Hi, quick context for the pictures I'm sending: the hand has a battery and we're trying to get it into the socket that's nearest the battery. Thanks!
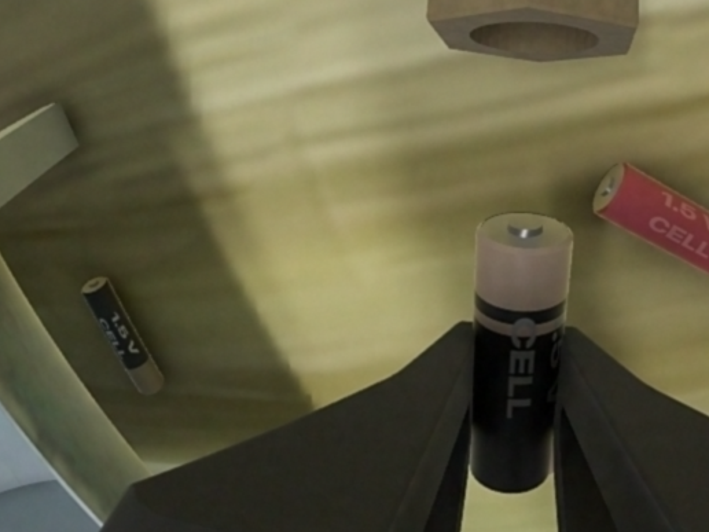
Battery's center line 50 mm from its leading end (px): (509, 467)
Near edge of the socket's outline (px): (535, 21)

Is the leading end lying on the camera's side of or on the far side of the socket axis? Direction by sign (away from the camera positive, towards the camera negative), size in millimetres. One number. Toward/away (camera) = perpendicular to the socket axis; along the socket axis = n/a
0.2
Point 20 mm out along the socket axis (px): (528, 171)
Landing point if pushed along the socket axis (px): (534, 39)

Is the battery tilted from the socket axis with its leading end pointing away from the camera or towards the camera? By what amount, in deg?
Towards, 22°
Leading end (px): (525, 222)
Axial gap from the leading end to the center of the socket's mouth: 27.6 mm
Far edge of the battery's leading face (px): (526, 204)
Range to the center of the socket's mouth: 10.2 cm
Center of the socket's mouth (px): (534, 39)
